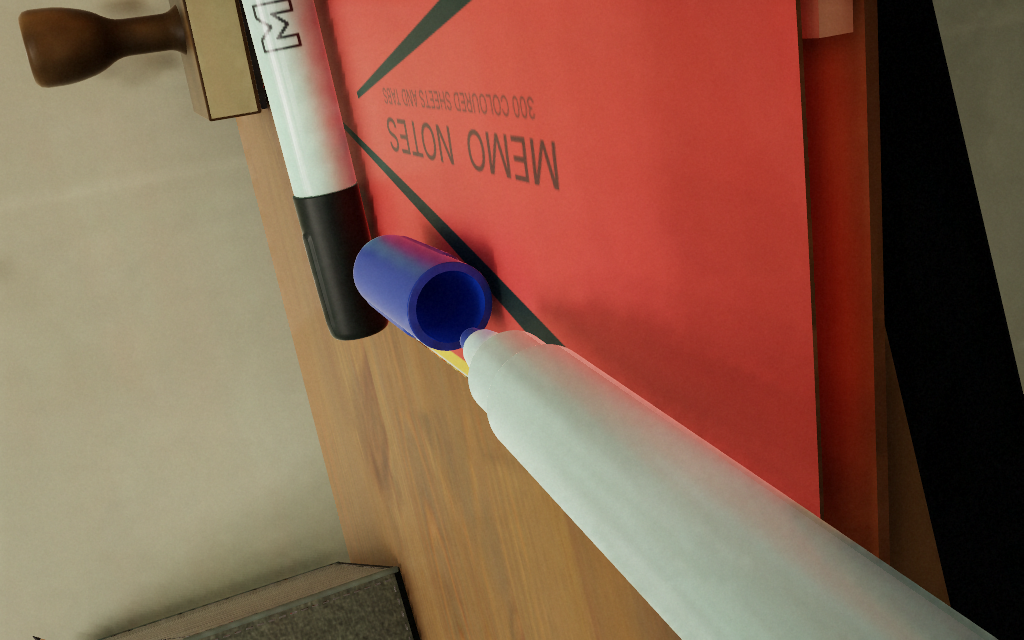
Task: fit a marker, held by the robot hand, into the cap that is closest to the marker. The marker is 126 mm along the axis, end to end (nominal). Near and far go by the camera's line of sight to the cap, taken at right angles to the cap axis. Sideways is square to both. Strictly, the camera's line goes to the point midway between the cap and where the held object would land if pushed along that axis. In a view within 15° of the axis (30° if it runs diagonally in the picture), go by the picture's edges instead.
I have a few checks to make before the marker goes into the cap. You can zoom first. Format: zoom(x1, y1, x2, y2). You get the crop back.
zoom(330, 210, 570, 450)
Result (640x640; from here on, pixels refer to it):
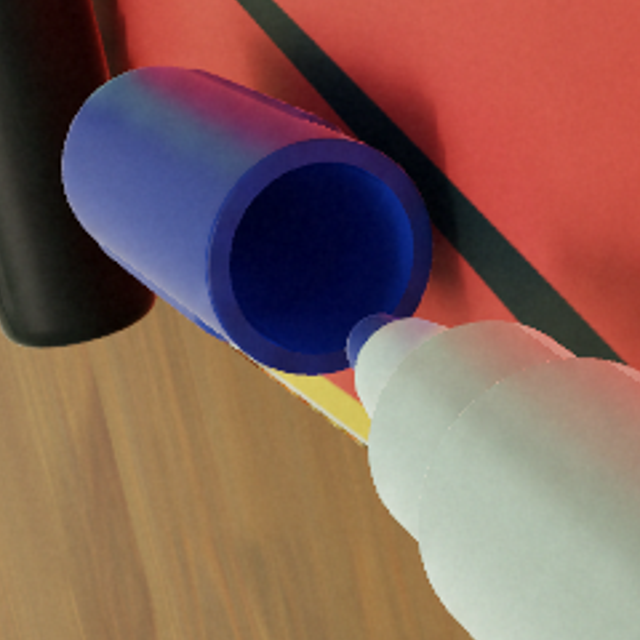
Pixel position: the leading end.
(374, 342)
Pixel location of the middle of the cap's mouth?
(322, 258)
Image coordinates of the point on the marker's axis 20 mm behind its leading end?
(496, 448)
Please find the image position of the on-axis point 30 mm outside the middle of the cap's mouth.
(532, 380)
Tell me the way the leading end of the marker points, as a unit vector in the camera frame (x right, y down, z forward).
[-0.34, -0.24, 0.91]
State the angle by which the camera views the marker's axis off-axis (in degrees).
24
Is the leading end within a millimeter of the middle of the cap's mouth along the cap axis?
no
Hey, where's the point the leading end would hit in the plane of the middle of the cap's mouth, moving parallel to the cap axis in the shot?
(276, 281)
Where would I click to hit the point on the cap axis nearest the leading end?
(423, 317)
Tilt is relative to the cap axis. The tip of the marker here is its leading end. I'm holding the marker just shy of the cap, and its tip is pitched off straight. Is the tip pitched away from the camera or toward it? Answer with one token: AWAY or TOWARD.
AWAY
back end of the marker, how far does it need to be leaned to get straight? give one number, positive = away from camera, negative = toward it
+3°
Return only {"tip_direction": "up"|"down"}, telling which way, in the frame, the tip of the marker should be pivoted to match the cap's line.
{"tip_direction": "down"}
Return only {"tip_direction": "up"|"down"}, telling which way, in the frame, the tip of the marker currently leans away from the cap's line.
{"tip_direction": "up"}
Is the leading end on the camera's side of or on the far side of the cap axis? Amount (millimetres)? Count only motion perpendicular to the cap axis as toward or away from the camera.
2 mm to the camera's side
